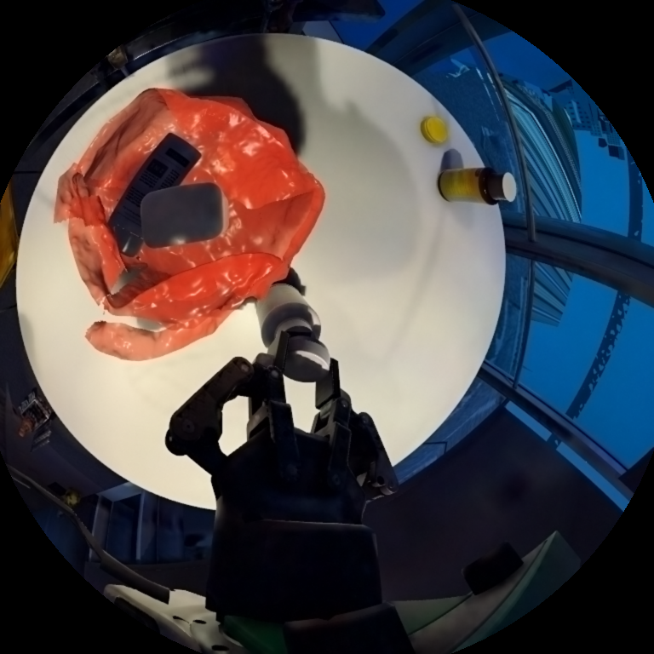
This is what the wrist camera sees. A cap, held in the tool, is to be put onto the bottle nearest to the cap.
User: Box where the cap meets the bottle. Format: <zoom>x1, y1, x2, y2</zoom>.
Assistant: <zoom>240, 310, 340, 410</zoom>
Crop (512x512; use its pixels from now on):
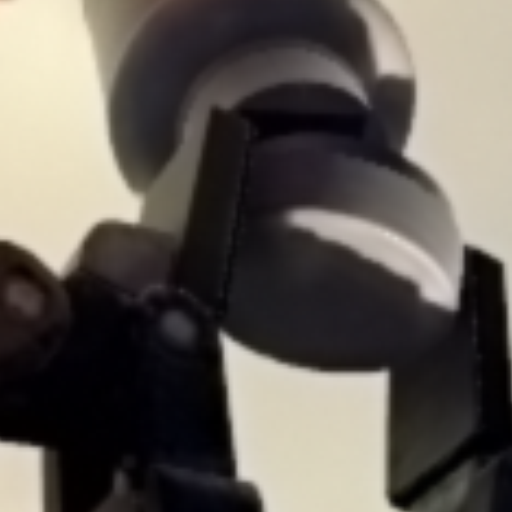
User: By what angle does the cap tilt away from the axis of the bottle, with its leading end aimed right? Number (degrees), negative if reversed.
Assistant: 30
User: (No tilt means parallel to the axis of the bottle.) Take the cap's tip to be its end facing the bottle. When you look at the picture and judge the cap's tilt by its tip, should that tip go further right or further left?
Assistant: The tip should go further left.
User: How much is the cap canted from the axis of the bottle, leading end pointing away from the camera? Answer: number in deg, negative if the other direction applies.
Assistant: -10
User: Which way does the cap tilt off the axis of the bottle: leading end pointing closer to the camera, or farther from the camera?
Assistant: closer
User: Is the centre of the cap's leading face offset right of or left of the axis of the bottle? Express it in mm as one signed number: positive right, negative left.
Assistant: 2.6
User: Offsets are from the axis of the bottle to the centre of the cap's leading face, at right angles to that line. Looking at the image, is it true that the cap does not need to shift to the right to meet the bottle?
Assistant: Yes
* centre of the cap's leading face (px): (335, 216)
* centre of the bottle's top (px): (294, 171)
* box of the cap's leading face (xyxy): [218, 133, 455, 288]
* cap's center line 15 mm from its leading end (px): (318, 296)
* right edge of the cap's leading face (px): (451, 205)
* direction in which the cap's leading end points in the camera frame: [0.10, -0.69, 0.71]
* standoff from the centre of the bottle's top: 14.8 mm
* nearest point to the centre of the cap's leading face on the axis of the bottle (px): (316, 217)
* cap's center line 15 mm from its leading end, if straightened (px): (362, 269)
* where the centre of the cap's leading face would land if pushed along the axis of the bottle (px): (311, 170)
